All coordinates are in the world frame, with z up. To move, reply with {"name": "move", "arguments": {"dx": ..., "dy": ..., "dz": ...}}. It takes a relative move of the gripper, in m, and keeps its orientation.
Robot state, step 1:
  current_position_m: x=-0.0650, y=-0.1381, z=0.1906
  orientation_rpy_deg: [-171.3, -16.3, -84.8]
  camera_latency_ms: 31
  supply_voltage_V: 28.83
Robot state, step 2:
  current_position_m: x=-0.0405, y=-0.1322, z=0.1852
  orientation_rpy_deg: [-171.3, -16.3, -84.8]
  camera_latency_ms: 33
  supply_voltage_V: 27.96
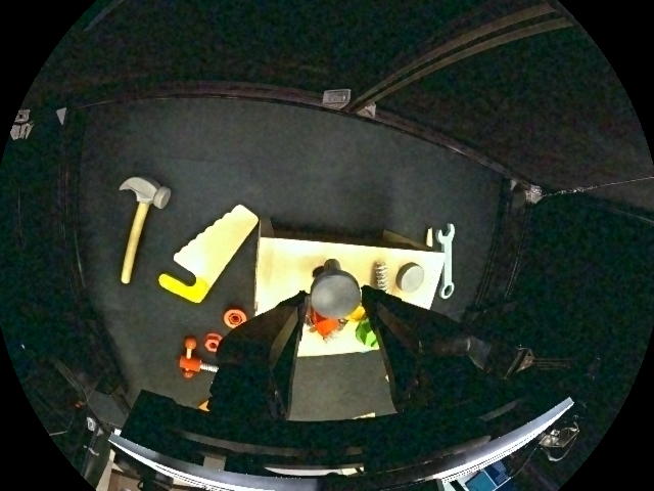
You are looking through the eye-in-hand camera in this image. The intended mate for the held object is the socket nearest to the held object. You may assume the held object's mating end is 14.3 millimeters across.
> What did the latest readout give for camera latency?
33 ms

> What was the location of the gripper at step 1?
x=-0.0650, y=-0.1381, z=0.1906

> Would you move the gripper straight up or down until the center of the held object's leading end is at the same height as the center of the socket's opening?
{"name": "move", "arguments": {"dx": 0.0000, "dy": 0.0000, "dz": -0.0113}}
